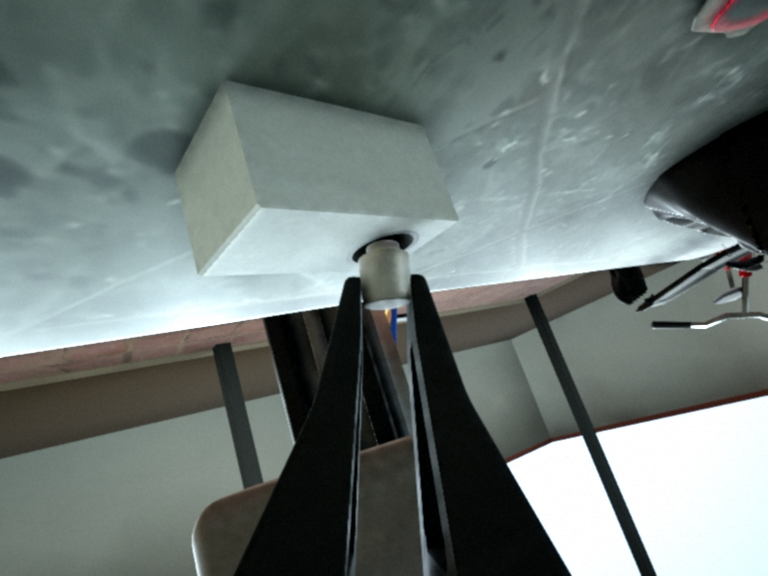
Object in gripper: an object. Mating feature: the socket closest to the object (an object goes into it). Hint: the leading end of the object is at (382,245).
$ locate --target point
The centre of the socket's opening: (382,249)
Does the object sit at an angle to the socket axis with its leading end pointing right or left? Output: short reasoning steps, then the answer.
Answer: Leading end at (382,245)
10 mm back along its center line: (387,285)
If it were straight, that would be at (395,283)
The difference has a component of 8.3 px left
At about 4.28 px/mm, that's 8.3 / 4.28 = 1.9 mm
Its back end leans asin(1.9 / 10) = 11° that way, so its leading end points right
So: right
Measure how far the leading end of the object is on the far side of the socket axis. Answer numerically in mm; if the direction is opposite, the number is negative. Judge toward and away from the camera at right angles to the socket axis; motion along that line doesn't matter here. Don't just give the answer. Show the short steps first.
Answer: Leading end at (382,245), socket at (382,249)
Gap along the axis ≈ 1.3 mm
Pushed straight in, it lands at (380,240)
Its miss has a component of 9.0 px closer to the camera
Scale that way ≈ 1.4 px/mm
Offset = 9.0 / 1.4 = 6.4 mm
So: -6.4
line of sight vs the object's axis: 70 degrees
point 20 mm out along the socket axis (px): (407,323)
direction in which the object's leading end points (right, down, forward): [-0.11, -0.96, 0.26]
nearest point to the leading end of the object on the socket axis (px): (384,253)
